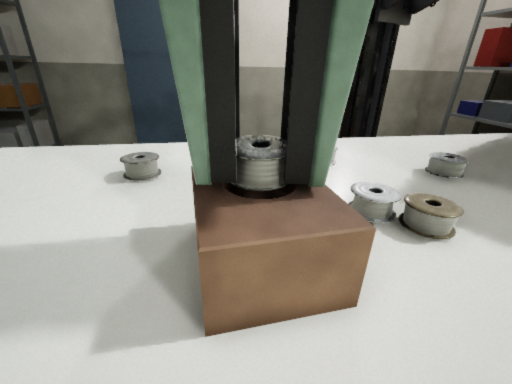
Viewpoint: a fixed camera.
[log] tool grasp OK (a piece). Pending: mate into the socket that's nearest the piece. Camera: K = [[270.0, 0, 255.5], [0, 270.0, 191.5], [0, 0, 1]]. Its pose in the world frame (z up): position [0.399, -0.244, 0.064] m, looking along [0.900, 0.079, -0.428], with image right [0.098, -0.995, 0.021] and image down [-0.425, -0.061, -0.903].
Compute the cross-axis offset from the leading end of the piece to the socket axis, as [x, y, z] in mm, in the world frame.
[-1.5, -0.3, 0.0]

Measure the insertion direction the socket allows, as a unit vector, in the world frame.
[0.00, 0.00, -1.00]

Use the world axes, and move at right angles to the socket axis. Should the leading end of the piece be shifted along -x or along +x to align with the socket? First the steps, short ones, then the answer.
Move right ≈ 0.2 mm, along [0.07, -1.00, 0.00]
Move to the far side ≈ -1.5 mm, along [1.00, 0.07, 0.00]
x: 0.2 × 0.07 + -1.5 × 1.0 = -1.5 mm
Answer: -x

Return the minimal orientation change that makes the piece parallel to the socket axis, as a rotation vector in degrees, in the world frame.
[0, 5, 0]

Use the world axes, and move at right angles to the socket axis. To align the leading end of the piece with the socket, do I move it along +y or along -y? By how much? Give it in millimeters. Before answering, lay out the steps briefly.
Move right ≈ 0.2 mm, along [0.07, -1.00, 0.00]
Move to the far side ≈ -1.5 mm, along [1.00, 0.07, 0.00]
y: 0.2 × -1.0 + -1.5 × 0.07 = -0.3 mm
Answer: -y, 0.3 mm

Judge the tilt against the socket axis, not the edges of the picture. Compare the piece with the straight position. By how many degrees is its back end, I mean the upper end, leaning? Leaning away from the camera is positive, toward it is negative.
-5°

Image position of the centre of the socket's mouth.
[260, 182]

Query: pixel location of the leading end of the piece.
[259, 176]

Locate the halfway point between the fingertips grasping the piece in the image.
[259, 163]

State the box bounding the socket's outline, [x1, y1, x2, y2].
[223, 169, 296, 198]

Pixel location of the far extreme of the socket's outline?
[260, 169]

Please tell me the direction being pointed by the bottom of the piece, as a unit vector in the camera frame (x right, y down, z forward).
[-0.02, 0.87, 0.50]

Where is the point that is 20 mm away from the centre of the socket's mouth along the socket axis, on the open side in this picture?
[261, 122]

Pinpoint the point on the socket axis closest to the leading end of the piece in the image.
[260, 178]

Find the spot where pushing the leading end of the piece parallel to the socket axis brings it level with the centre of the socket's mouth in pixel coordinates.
[259, 180]
